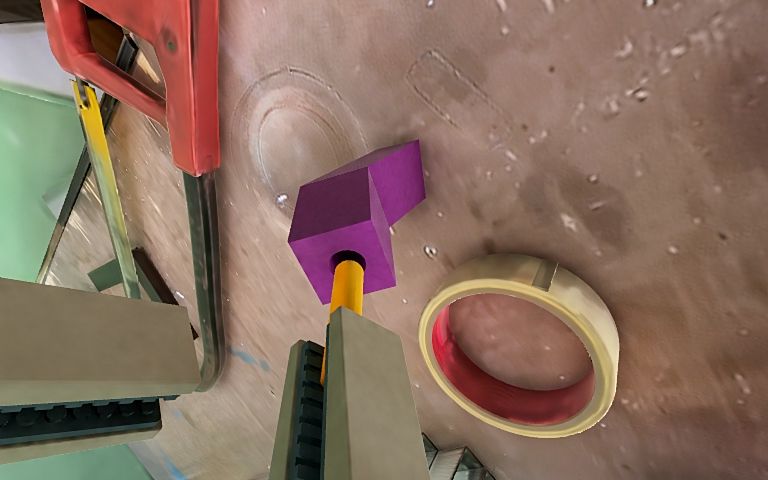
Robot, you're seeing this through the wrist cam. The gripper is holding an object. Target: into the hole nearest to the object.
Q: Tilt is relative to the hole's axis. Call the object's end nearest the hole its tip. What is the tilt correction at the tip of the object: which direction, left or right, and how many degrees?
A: Left, 3°

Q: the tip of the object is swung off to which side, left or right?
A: right

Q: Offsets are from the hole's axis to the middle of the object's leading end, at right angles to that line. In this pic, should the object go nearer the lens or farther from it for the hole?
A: Farther

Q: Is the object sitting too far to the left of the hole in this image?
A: No
